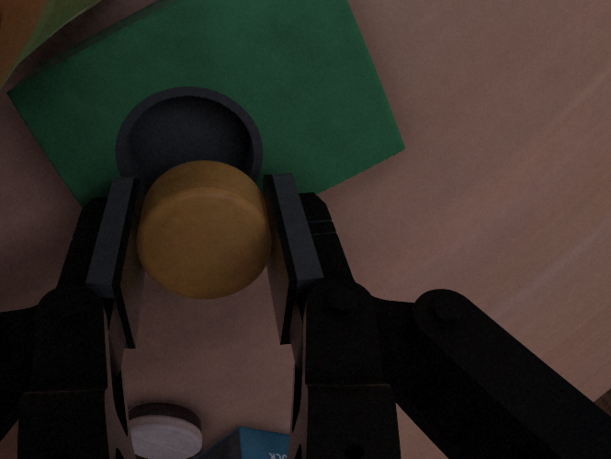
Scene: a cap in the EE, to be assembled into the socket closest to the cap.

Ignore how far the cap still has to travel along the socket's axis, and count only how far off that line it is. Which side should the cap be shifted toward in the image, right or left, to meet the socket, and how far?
Left, 4.2 mm
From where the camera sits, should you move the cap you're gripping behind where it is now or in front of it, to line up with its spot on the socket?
In front
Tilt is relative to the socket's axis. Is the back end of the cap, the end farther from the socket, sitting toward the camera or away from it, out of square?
Toward the camera
